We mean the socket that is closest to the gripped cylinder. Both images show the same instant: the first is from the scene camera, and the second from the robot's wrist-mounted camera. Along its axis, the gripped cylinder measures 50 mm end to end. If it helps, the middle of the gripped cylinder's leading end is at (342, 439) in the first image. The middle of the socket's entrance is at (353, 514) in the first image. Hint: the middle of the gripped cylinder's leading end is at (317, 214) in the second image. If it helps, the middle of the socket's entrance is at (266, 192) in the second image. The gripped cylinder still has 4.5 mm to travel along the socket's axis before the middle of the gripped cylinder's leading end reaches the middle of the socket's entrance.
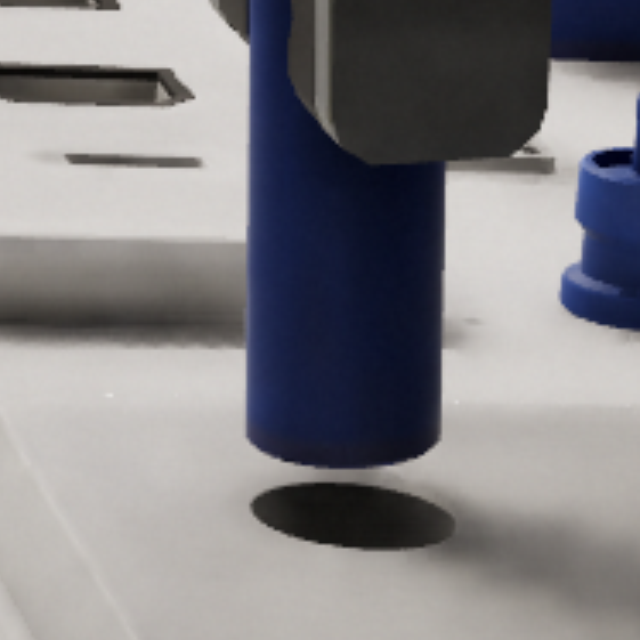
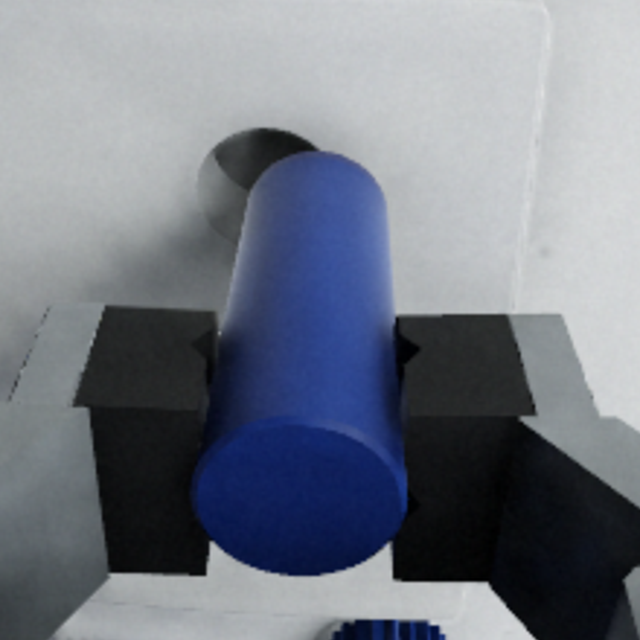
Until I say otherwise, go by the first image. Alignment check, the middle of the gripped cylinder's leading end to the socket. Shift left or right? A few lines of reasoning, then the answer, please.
Leading end at (342, 439), socket at (353, 514)
Gap along the axis ≈ 4.5 mm
Pushed straight in, it lands at (337, 490)
Its miss has a component of 18.7 px left
Scale that way ≈ 12.09 px/mm
Offset = 18.7 / 12.09 = 1.5 mm
Answer: right
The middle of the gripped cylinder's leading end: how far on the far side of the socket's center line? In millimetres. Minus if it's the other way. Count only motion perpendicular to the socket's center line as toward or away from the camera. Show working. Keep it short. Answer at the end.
The first image: leading end at (342, 439), socket at (353, 514)
The second image: leading end at (317, 214), socket at (266, 192)
Let g be the gap along the axis, d the offset away from the first image's camera, and s the offset to the right in the first image
s ≈ -1.5 mm
In the first image it looks 6.1 mm out along the axis: 0.95 g + 0.31 d = 6.1
In the second image it looks 6.1 mm across the axis (right is positive): 0.99 d - 0.13 s = 6.1
Solving: g = 4.5 mm, d = 6.0 mm
Answer: +6.0
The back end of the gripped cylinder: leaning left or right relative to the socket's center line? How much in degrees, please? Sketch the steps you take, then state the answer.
Leading end at (342, 439)
20 mm back along its center line: (346, 208)
If it were straight, that would be at (366, 208)
The difference has a component of 19.7 px left
At about 12.2 px/mm, that's 19.7 / 12.2 = 1.6 mm
Its back end leans asin(1.6 / 20) = 5° that way, so its leading end points right
Answer: left, 5°
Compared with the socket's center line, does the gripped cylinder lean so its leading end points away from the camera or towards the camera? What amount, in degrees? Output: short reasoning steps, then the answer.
If it were straight, the gripped cylinder would be seen about 72° from end-on
It's seen about 72° from end-on
Its back end leans 72 - 72 = 0°
Answer: 0°
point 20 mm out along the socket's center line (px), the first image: (377, 282)
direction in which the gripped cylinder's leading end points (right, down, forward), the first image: [-0.02, 0.94, 0.34]
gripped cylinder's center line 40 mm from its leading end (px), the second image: (303, 426)
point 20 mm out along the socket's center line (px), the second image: (251, 288)
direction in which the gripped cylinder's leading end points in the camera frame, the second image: [0.06, -0.42, 0.90]
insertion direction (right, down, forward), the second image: [0.07, -0.49, 0.87]
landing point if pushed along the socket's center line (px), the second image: (318, 195)
